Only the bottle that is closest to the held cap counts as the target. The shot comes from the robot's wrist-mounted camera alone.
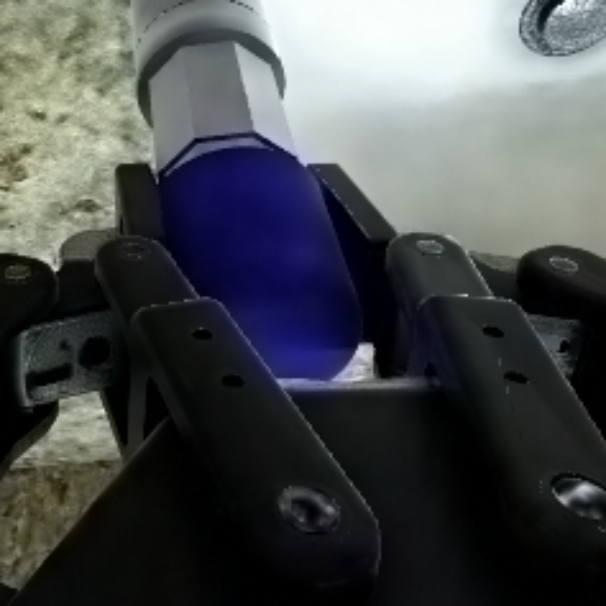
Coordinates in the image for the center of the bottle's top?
(228, 187)
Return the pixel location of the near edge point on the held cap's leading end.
(220, 148)
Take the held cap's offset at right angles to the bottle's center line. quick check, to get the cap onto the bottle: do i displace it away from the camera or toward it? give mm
toward the camera, 4.7 mm
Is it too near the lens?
No
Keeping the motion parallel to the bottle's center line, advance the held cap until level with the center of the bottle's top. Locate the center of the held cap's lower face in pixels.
(231, 203)
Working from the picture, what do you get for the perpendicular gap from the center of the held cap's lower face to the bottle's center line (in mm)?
4.7 mm
